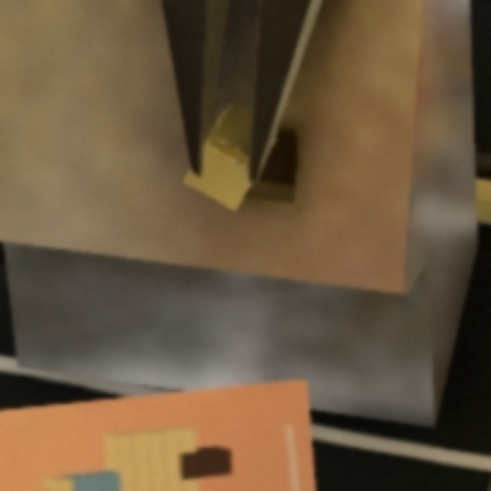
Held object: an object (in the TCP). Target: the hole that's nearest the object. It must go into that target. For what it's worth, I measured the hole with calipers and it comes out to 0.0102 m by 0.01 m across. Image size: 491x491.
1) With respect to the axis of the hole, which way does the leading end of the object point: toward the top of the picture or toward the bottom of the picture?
Up
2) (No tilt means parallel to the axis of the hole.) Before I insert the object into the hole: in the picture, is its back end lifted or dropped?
Dropped
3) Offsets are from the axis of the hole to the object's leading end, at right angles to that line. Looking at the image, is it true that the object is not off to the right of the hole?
Yes
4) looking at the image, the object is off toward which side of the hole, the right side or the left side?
the left side
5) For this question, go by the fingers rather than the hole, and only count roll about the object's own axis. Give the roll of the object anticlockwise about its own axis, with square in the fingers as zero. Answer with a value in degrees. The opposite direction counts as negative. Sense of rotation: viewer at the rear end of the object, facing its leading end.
-22
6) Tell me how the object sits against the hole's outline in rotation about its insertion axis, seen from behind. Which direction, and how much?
Clockwise, 24 degrees
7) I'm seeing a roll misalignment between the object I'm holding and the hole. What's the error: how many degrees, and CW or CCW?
24° CW
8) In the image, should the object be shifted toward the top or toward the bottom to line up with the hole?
Toward the bottom
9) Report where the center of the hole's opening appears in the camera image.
[258, 162]
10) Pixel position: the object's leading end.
[243, 137]
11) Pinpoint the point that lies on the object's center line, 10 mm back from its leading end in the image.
[225, 167]
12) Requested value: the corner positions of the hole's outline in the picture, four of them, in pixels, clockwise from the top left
[223, 120], [298, 129], [294, 204], [219, 194]
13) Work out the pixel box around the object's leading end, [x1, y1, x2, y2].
[204, 99, 282, 175]
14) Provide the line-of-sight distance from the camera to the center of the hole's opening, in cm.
79.5 cm
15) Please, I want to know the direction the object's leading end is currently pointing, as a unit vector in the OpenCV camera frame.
[0.24, -0.37, 0.90]
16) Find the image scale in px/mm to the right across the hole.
7.5
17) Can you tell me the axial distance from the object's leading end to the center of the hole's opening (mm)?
1.5
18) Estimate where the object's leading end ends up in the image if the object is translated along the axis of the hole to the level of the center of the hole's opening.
[245, 133]
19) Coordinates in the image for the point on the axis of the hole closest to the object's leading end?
[256, 165]
